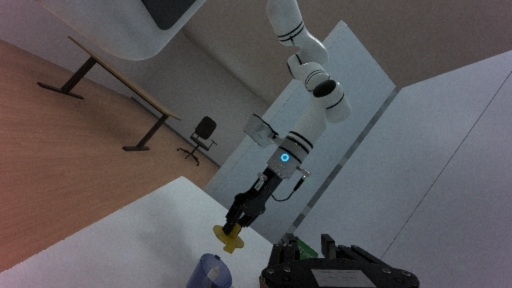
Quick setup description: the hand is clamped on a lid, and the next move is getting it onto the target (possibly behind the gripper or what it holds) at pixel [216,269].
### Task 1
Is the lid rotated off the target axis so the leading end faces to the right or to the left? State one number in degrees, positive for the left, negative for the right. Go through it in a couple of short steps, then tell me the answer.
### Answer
Leading end at (225, 241)
10 mm back along its center line: (228, 236)
If it were straight, that would be at (229, 236)
The difference has a component of 0.9 px to the left
At about 0.53 px/mm, that's 0.9 / 0.53 = 1.7 mm
Its back end leans asin(1.7 / 10) = 10° that way, so its leading end points to the right
So: -10

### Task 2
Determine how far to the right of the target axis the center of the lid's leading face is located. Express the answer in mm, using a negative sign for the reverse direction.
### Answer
-17.8

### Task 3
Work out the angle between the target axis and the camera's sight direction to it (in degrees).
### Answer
61 deg

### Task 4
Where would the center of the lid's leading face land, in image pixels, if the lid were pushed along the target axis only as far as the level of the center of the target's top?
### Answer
(216, 253)
